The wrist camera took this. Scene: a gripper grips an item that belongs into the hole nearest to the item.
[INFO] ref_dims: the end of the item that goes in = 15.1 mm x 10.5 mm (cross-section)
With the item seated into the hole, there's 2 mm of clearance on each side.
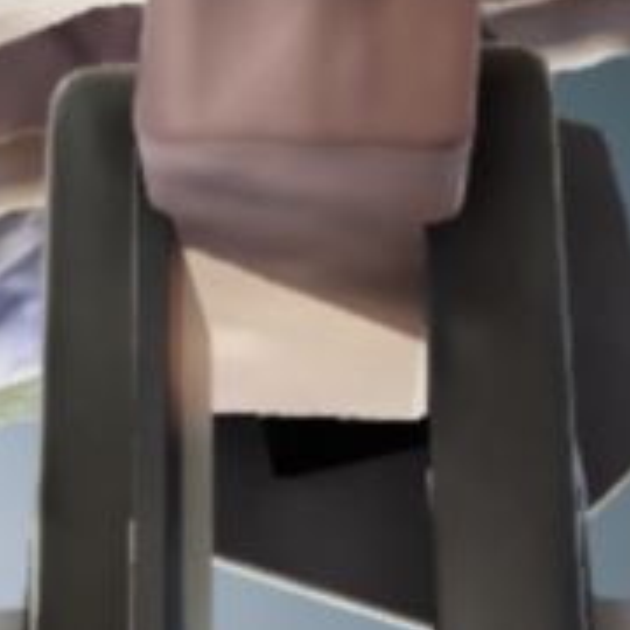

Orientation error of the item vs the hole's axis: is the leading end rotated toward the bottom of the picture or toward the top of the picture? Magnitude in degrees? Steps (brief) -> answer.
Leading end at [310, 338]
50 mm back along its center line: [295, 50]
If it were straight, that would be at [290, 209]
The difference has a component of 160.6 px toward the top of the picture
At about 23.0 px/mm, that's 160.6 / 23.0 = 7.0 mm
Its rear end leans asin(7.0 / 50) = 8° that way, so its leading end points toward the bottom of the picture
Final answer: down, 8°
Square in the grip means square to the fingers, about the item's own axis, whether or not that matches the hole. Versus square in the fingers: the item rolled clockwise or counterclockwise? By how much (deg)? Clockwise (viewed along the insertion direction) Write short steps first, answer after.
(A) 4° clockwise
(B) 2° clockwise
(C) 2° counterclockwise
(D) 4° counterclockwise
Across its leading end, its midline runs from [192, 332] to [429, 344]
Square in the fingers, that would run from [192, 340] to [429, 336]
So it's rolled about 4° clockwise
Final answer: A
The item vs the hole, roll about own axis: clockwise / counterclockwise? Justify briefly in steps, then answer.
Across its leading end, its midline runs from [192, 332] to [429, 344]
Matched to the hole, that would run from [195, 363] to [426, 313]
So it's rolled about 15° clockwise
Final answer: clockwise
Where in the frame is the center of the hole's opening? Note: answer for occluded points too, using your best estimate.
[389, 332]
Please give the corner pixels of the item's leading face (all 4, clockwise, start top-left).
[198, 253], [432, 264], [427, 426], [187, 413]
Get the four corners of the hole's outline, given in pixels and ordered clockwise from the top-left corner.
[215, 252], [510, 186], [568, 415], [265, 482]
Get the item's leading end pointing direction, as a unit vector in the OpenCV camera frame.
[0.06, 0.41, 0.91]
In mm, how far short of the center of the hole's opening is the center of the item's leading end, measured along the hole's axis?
Can't tell exactly when looking along the axis: probably 0 to 17 mm. A side view would help.
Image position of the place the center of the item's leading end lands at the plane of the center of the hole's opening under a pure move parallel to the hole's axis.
[311, 343]
